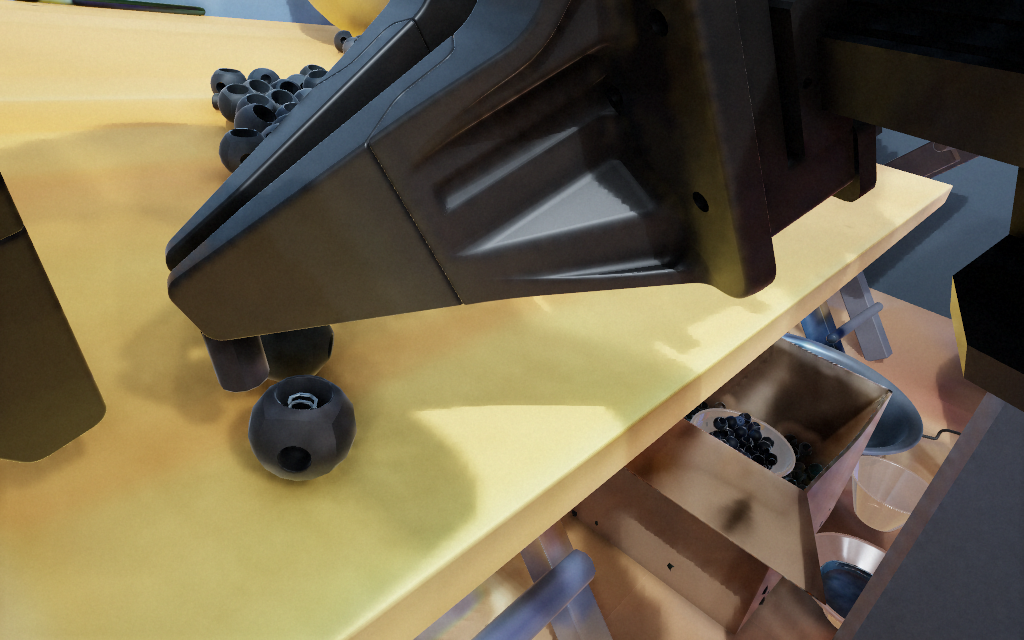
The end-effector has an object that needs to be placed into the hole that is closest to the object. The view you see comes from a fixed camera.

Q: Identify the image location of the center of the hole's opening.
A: [304, 392]
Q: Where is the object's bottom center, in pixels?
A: [245, 378]
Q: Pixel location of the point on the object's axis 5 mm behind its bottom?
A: [237, 353]
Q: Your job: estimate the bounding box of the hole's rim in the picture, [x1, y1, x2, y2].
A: [276, 376, 332, 408]
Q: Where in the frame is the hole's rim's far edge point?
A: [303, 376]
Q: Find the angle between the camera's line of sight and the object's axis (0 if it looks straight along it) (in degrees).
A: 56.3
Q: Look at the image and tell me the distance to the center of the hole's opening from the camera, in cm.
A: 11.7 cm
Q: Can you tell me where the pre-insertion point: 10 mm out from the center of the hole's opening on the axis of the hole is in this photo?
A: [306, 341]
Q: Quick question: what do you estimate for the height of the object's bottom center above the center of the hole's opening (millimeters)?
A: 3.3
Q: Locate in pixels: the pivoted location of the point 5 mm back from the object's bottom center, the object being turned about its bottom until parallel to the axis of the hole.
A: [244, 352]
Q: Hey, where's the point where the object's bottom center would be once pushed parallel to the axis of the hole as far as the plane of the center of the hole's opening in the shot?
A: [245, 395]
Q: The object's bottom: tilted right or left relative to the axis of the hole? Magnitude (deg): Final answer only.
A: 13.0 degrees right
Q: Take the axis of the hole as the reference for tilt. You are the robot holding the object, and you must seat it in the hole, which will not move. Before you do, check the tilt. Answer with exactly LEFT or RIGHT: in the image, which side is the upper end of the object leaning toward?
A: LEFT
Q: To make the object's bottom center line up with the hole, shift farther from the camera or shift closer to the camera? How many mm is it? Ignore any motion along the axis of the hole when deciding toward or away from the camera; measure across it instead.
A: 0.5 mm farther
